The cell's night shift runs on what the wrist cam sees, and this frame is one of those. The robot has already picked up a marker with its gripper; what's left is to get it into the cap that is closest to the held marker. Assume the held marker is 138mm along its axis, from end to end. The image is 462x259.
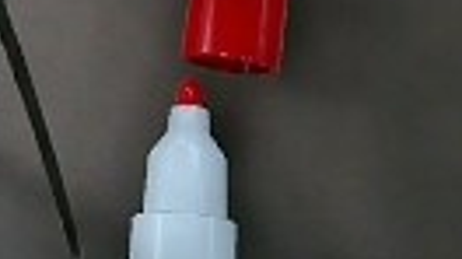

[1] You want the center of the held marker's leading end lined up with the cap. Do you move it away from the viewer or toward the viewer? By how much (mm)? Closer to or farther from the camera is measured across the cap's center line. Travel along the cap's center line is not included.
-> Can't tell exactly from this view: probably between 12.0 mm toward and 4.0 mm away. I'd look again from closer, or from another side.

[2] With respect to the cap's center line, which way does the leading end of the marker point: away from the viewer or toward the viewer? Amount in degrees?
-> Away, 11 deg

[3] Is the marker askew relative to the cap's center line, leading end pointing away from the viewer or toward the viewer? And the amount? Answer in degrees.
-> Away, 11 deg

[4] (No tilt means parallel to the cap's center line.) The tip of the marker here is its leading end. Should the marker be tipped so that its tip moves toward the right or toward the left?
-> Its tip should move toward the right.

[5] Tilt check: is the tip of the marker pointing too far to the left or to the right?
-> left

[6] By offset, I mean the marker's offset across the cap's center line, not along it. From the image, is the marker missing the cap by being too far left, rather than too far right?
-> Yes

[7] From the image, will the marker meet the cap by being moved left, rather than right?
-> No

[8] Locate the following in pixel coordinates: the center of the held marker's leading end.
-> (191, 77)

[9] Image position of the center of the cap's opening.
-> (229, 65)

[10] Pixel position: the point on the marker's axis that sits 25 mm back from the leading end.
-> (183, 226)

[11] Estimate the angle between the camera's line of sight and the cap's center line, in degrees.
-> 81 deg

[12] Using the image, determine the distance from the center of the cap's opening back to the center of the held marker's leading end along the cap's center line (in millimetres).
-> 2.5 mm

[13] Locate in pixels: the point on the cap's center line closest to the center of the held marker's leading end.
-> (227, 80)

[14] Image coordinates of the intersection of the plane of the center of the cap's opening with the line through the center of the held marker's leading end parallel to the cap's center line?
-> (192, 63)
